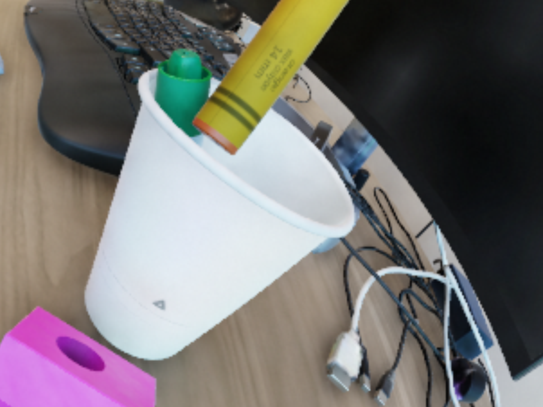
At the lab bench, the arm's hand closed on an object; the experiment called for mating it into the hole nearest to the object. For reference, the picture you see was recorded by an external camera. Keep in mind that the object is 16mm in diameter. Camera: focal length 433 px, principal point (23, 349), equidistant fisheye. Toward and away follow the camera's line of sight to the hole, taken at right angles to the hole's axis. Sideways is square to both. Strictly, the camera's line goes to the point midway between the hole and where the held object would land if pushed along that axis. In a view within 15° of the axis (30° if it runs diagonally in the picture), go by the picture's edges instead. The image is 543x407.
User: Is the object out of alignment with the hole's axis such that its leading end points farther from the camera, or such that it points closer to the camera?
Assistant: farther

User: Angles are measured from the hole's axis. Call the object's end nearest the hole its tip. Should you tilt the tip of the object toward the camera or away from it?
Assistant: toward

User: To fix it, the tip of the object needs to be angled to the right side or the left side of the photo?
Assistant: It needs to be angled to the right side.

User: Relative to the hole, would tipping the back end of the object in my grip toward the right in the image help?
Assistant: No
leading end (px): (212, 140)
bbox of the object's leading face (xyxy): [190, 123, 233, 156]
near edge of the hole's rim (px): (74, 362)
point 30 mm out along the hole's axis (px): (127, 277)
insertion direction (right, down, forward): [-0.45, 0.79, 0.42]

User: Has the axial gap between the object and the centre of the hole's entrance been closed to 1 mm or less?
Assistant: no
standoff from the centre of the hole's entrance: 80.5 mm
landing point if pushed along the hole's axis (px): (81, 357)
